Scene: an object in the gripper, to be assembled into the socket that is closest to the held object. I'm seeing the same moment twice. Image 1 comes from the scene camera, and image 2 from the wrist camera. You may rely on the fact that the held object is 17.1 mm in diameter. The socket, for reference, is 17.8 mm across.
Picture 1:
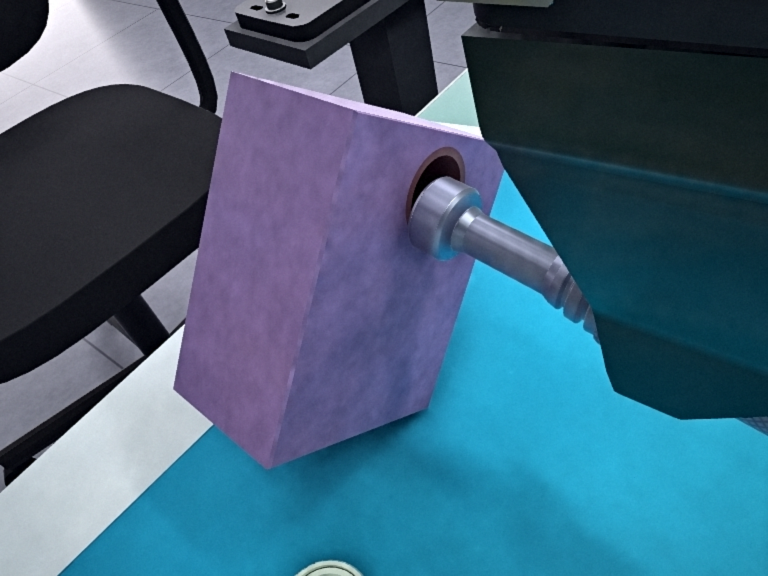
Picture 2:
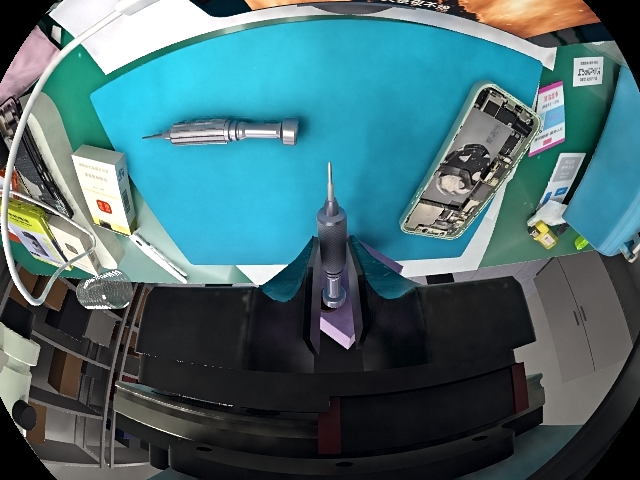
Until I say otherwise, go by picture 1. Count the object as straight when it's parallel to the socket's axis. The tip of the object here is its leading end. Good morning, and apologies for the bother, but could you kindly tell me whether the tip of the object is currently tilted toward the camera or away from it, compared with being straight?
Toward
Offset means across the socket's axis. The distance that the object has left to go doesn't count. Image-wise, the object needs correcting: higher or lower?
Higher
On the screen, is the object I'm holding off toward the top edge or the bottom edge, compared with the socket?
bottom
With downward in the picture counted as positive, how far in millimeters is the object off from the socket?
+4 mm
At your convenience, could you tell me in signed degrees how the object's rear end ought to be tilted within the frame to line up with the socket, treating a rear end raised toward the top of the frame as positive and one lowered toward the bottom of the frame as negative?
+4.3°
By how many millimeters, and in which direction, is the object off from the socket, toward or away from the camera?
4 mm toward the camera
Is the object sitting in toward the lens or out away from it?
in
